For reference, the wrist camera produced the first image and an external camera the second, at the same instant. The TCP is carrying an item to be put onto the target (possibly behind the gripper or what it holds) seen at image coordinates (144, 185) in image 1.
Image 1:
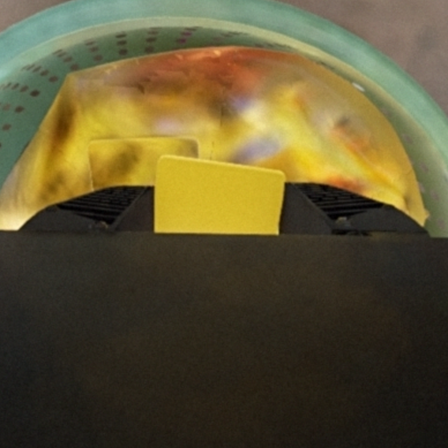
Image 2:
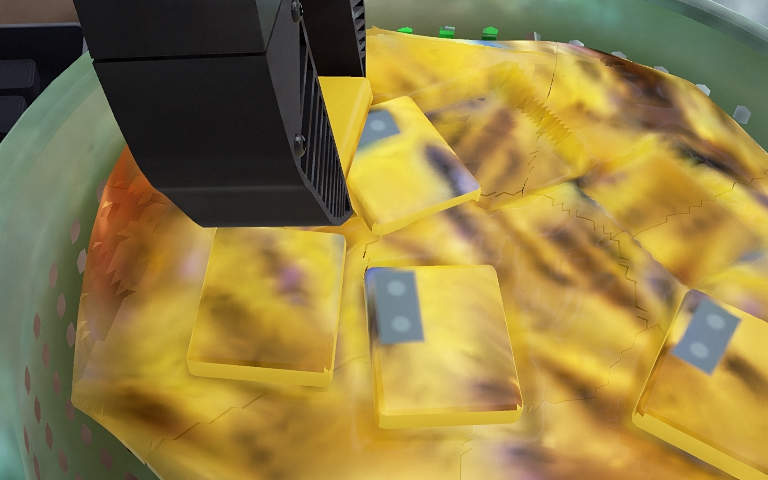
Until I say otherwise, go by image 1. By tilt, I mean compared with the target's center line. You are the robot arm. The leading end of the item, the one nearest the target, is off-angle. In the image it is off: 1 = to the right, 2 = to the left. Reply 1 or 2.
1
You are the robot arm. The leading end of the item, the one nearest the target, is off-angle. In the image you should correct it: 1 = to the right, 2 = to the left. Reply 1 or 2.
2
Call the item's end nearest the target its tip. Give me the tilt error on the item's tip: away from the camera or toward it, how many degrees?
Away from the camera, 14°
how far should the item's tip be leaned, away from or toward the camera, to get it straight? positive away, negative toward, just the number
-14°
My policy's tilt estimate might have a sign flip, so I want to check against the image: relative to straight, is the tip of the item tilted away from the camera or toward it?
The tip is tilted away from the camera.
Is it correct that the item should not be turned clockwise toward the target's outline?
Yes
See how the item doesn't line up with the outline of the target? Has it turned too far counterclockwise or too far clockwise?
clockwise
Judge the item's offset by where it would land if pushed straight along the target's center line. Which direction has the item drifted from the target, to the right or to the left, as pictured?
It has drifted to the right.
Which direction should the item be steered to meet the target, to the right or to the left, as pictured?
It should be steered to the left.
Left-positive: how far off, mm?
-25.6 mm
